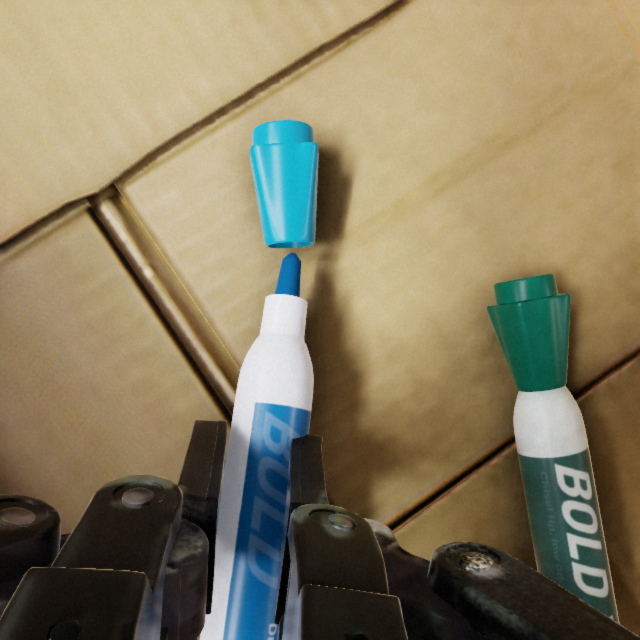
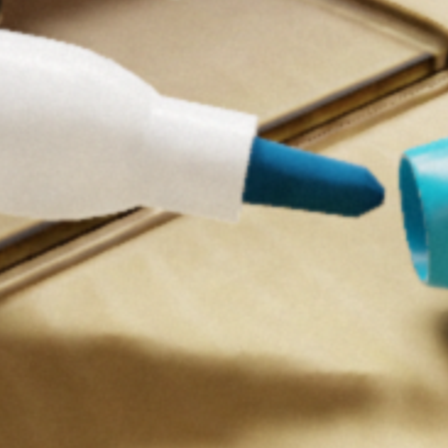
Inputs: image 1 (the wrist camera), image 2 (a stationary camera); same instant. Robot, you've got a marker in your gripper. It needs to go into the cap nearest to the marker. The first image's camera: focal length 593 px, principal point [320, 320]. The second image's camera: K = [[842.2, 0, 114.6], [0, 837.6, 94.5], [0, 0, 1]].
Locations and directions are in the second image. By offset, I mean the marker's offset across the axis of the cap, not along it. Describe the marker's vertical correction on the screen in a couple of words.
Move it down
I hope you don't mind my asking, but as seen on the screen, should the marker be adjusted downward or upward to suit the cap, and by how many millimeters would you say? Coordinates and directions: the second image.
Downward, 2.1 mm
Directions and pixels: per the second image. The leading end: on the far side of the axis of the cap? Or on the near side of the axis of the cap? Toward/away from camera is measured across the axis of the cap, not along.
Near side
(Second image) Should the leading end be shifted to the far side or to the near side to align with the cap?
Far side
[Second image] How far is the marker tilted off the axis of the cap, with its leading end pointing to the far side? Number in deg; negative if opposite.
0
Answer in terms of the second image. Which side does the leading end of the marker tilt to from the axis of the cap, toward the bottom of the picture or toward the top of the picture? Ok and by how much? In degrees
Down, 18°
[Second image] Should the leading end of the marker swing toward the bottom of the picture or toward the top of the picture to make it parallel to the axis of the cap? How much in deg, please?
Up, 18°
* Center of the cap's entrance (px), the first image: [290, 244]
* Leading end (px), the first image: [292, 253]
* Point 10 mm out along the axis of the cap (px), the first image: [292, 285]
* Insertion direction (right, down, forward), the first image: [-0.06, -1.00, 0.00]
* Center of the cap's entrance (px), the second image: [413, 218]
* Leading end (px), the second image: [383, 196]
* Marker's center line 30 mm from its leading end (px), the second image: [60, 132]
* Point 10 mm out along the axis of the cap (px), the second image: [299, 229]
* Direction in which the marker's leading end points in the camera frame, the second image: [0.96, 0.18, -0.21]
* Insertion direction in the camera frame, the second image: [0.98, -0.13, -0.16]
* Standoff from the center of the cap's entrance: 0.25 cm
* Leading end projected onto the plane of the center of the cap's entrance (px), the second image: [413, 193]
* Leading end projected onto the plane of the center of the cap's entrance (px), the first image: [291, 243]
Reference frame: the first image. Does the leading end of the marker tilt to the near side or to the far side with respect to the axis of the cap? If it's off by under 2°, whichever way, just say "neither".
Far side
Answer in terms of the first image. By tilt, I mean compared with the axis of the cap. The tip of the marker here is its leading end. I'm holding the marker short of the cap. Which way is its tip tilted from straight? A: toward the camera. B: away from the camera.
B
